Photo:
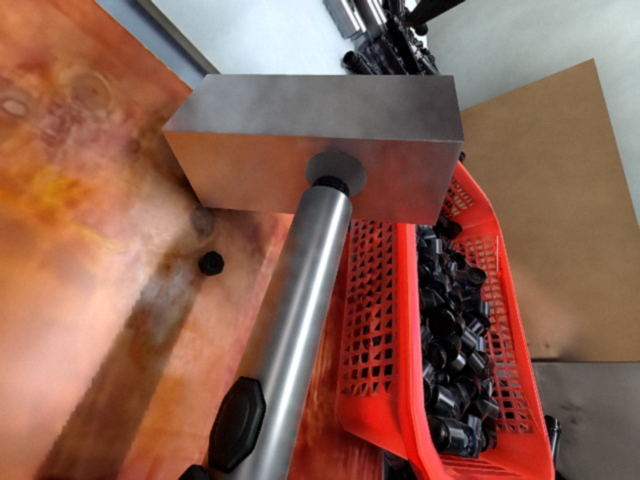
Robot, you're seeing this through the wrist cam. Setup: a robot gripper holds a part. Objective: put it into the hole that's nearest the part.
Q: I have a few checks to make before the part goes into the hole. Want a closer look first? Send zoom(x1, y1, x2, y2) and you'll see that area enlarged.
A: zoom(170, 70, 420, 320)
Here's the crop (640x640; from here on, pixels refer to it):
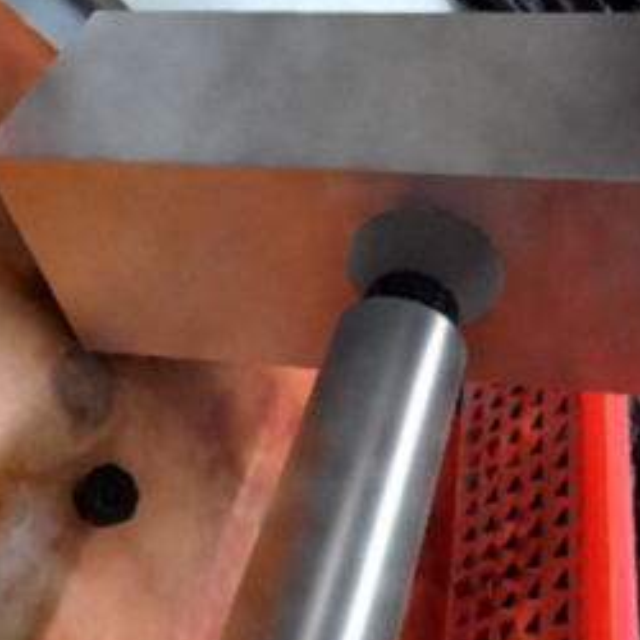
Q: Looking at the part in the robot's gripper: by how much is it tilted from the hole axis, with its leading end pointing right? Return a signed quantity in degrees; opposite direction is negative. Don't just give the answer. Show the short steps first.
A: Leading end at (413, 301)
50 mm back along its center line: (346, 520)
If it were straight, that would be at (366, 515)
The difference has a component of 19.0 px left
At about 6.14 px/mm, that's 19.0 / 6.14 = 3.1 mm
Its tail end leans asin(3.1 / 50) = 4° that way, so its leading end points right
Answer: 4
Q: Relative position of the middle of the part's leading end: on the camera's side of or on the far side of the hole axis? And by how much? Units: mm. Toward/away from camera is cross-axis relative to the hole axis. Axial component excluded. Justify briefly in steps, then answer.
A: Leading end at (413, 301), hole at (423, 272)
Gap along the axis ≈ 3.0 mm
Pushed straight in, it lands at (416, 291)
Its miss has a component of 19.3 px away from the camera
Scale that way ≈ 3.79 px/mm
Offset = 19.3 / 3.79 = 5.1 mm
Answer: far side, 5.1 mm
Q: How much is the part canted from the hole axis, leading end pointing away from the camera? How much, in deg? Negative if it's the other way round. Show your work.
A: If it were straight, the part would be seen about 44° from end-on
It's seen about 48° from end-on
Its tail end leans 48 - 44 = 4° away from the camera, so its leading end points towards the camera
Answer: -4
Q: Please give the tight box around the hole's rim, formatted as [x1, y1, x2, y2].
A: [346, 206, 503, 329]
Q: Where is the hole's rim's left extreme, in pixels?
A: (345, 255)
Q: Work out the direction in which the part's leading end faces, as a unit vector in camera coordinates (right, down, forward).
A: [0.24, -0.81, 0.53]
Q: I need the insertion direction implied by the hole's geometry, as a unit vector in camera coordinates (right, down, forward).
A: [0.17, -0.79, 0.59]
